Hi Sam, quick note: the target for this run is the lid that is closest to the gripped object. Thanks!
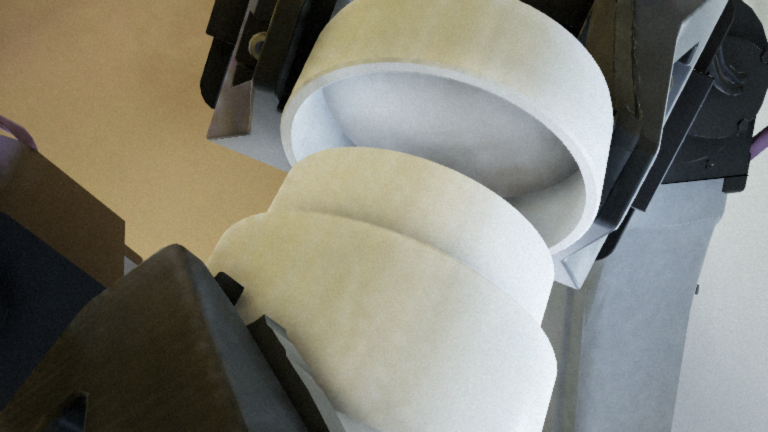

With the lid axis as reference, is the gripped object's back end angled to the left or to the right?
Left

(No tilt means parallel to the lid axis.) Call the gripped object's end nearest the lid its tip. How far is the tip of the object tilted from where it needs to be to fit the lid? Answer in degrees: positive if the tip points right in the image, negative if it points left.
+4°

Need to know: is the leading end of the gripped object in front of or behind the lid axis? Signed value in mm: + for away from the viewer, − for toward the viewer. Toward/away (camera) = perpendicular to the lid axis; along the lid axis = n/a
2.6

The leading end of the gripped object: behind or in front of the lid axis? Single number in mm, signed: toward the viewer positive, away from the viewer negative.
-2.6

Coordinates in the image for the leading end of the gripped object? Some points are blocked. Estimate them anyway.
(413, 242)

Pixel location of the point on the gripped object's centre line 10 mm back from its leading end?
(378, 326)

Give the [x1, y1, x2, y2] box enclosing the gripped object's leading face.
[283, 147, 553, 317]

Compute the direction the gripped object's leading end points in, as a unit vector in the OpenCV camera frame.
[0.35, -0.79, 0.50]

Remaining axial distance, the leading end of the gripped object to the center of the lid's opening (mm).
6.3 mm

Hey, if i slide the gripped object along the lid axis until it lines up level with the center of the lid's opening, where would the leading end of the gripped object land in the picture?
(429, 192)

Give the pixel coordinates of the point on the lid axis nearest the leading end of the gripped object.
(416, 230)
